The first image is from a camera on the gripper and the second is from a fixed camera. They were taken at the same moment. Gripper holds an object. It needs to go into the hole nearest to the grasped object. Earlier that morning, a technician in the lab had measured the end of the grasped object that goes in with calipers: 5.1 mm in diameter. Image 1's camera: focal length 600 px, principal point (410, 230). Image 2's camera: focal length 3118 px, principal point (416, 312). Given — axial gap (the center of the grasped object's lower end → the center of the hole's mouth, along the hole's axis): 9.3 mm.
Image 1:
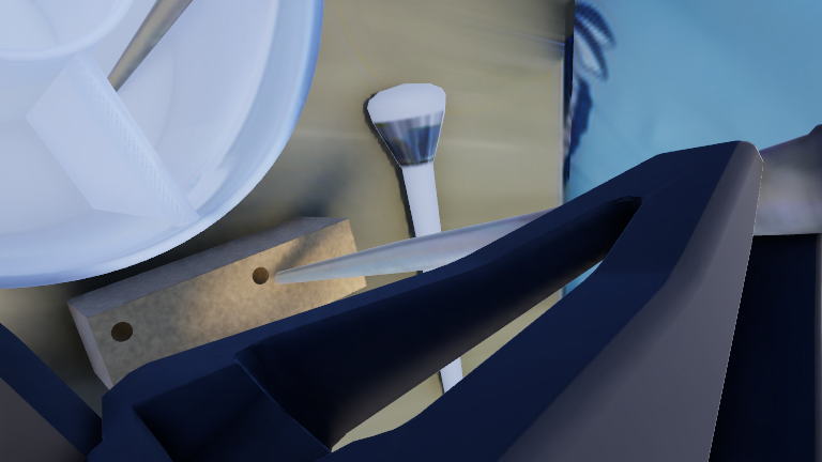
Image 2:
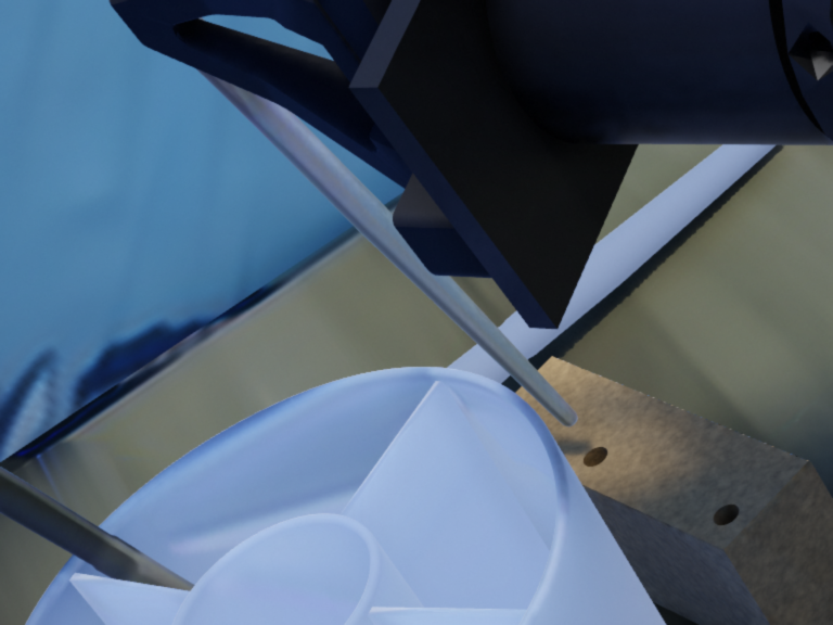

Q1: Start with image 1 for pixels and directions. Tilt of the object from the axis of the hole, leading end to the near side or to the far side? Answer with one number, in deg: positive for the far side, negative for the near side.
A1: 4
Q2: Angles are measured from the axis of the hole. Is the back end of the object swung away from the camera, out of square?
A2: No
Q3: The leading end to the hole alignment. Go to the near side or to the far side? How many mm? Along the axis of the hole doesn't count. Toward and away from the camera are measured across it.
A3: 2.1 mm to the near side
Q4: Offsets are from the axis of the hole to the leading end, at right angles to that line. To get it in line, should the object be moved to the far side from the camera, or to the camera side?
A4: To the camera side, 2.1 mm.
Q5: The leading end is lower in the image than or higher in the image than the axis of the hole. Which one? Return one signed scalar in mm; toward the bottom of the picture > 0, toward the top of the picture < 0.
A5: -0.5
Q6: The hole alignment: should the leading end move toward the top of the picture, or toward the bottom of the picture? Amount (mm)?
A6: 0.5 mm down
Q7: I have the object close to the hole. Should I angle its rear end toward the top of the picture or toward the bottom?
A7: Bottom
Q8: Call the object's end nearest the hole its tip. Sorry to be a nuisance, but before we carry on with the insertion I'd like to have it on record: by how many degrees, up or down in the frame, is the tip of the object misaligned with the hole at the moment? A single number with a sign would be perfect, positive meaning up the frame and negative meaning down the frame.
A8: -9°
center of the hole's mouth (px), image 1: (260, 275)
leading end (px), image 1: (278, 278)
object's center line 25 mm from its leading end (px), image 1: (313, 272)
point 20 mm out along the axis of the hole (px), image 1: (287, 281)
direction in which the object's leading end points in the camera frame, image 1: [-0.58, 0.13, 0.80]
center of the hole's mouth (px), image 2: (595, 456)
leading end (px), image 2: (573, 422)
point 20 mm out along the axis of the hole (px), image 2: (554, 392)
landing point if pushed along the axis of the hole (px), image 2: (592, 451)
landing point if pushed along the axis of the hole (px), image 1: (266, 275)
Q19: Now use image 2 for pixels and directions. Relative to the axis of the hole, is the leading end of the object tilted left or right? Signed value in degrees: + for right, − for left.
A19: 10
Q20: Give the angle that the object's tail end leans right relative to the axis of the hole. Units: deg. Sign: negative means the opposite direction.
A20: -10
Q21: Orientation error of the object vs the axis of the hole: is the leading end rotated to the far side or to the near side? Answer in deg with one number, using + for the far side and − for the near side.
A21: 2
